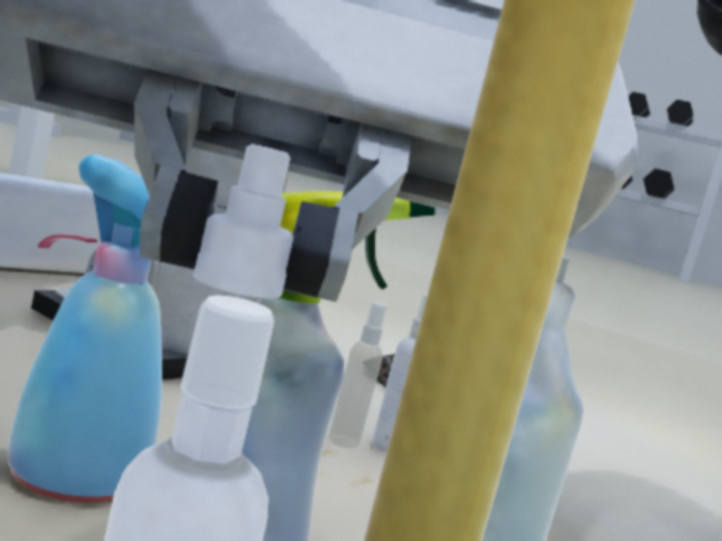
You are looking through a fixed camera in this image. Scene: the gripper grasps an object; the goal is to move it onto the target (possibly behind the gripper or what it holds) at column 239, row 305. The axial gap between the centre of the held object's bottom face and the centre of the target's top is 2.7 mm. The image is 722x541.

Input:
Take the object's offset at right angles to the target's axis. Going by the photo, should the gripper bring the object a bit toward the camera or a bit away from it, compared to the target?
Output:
A bit toward the camera, 9.6 mm.

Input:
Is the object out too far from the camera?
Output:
Yes

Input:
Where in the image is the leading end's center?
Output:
(238, 284)

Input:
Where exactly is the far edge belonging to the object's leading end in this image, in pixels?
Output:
(240, 277)

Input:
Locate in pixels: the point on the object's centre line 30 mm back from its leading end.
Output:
(265, 164)

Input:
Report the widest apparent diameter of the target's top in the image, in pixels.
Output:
70 px

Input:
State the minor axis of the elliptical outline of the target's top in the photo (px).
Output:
15 px

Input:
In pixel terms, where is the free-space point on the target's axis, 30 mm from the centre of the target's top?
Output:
(269, 179)

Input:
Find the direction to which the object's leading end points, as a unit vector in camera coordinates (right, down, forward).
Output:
[-0.24, 0.96, 0.14]

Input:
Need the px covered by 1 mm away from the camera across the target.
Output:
0.9

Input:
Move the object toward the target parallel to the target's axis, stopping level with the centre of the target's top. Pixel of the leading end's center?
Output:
(235, 295)

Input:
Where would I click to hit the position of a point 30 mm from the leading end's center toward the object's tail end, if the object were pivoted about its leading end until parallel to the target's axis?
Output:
(266, 164)
